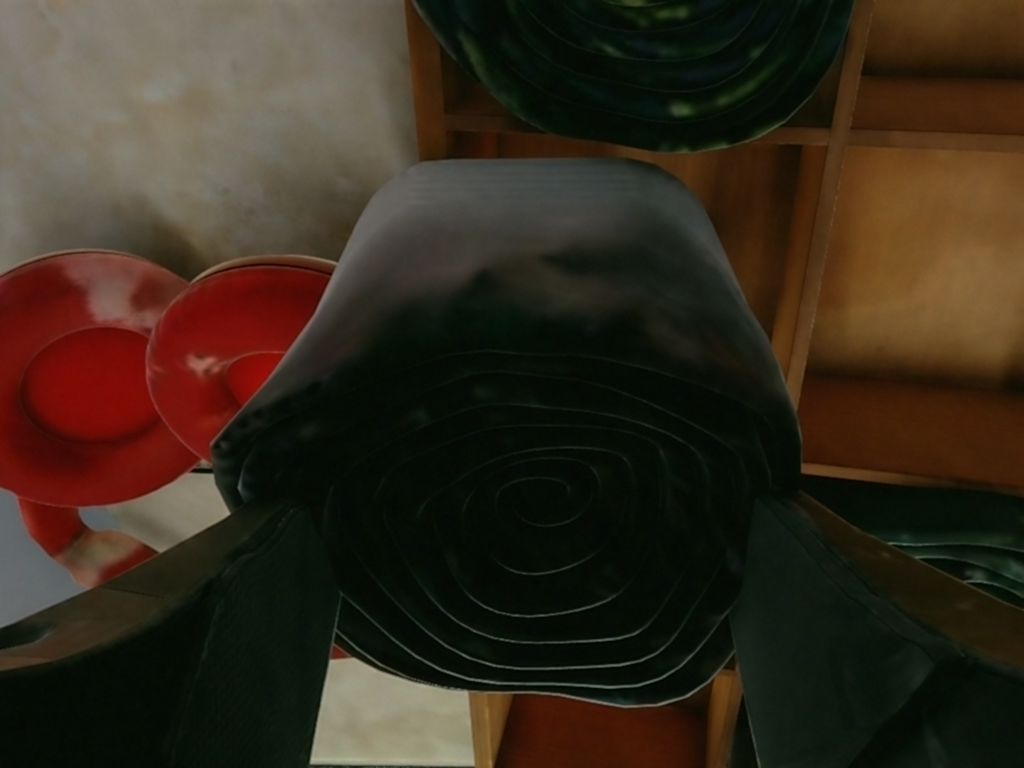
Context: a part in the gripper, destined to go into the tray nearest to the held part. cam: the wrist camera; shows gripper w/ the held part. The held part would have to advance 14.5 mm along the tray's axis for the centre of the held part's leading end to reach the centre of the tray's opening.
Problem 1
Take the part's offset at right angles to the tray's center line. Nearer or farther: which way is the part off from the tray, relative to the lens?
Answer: Farther
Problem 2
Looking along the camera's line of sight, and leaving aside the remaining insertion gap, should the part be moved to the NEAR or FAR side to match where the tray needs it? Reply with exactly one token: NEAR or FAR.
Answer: NEAR
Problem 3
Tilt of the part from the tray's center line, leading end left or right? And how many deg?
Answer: 11.4° left
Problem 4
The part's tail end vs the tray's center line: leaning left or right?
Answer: Right
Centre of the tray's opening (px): (620, 306)
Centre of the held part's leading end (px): (531, 329)
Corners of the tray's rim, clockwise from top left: (444, 128), (833, 144), (773, 460), (466, 424)
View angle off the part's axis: 30.7°
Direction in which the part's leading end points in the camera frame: [0.03, -0.57, 0.82]
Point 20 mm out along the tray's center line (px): (609, 348)
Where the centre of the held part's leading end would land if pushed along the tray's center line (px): (544, 300)
